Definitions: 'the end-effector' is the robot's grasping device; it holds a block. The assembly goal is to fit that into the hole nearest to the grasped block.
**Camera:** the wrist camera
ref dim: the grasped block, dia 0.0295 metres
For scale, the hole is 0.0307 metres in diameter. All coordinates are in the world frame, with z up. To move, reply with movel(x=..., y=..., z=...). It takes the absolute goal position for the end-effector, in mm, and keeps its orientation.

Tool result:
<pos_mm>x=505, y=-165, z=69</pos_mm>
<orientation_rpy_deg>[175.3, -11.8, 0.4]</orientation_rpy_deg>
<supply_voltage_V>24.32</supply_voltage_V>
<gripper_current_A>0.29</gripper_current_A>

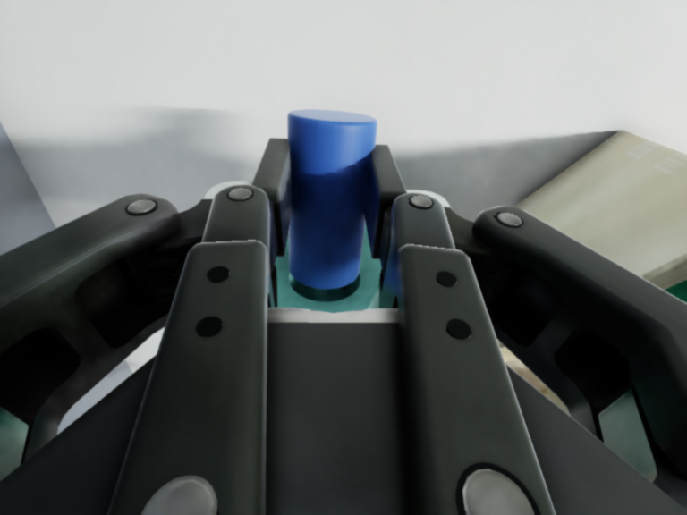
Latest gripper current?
0.29 A

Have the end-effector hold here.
movel(x=505, y=-165, z=69)
